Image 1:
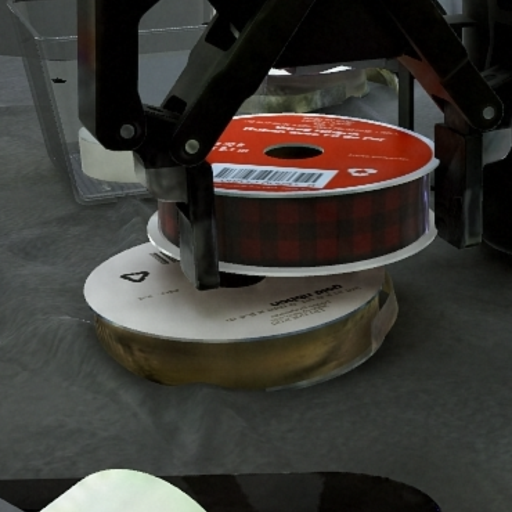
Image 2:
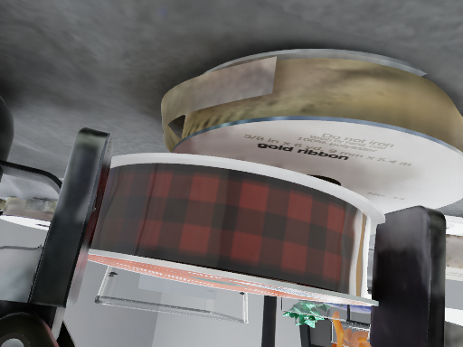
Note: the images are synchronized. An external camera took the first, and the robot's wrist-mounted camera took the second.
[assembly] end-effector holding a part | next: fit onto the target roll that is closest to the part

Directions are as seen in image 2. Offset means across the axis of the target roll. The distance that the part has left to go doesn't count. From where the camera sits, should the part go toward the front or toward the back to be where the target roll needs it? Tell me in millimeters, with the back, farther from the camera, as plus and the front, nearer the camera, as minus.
-3.8 mm
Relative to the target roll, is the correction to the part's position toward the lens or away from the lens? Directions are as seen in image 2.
Toward the lens
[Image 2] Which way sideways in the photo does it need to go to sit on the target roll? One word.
right
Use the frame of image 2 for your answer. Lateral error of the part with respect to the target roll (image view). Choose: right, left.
Left
